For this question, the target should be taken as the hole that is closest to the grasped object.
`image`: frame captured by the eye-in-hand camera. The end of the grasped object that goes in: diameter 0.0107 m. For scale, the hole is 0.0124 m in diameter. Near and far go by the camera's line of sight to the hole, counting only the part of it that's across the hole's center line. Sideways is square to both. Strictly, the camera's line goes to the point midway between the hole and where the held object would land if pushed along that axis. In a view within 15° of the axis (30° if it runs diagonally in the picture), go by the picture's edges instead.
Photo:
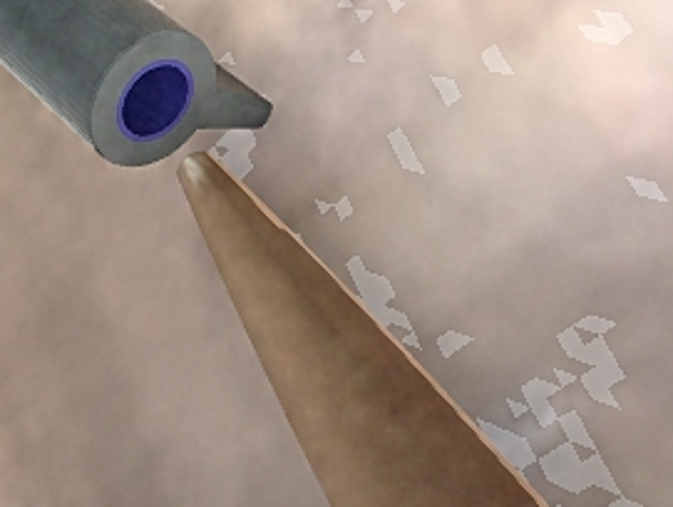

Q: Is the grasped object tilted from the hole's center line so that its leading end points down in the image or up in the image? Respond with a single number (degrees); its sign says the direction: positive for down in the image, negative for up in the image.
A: -12
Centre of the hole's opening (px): (155,100)
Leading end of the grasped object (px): (192,161)
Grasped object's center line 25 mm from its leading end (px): (273,279)
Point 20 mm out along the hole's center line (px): (232,163)
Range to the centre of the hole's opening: 19.5 cm
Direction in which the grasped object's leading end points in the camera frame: [-0.45, -0.55, 0.70]
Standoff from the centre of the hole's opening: 12.1 mm
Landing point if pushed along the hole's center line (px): (148,124)
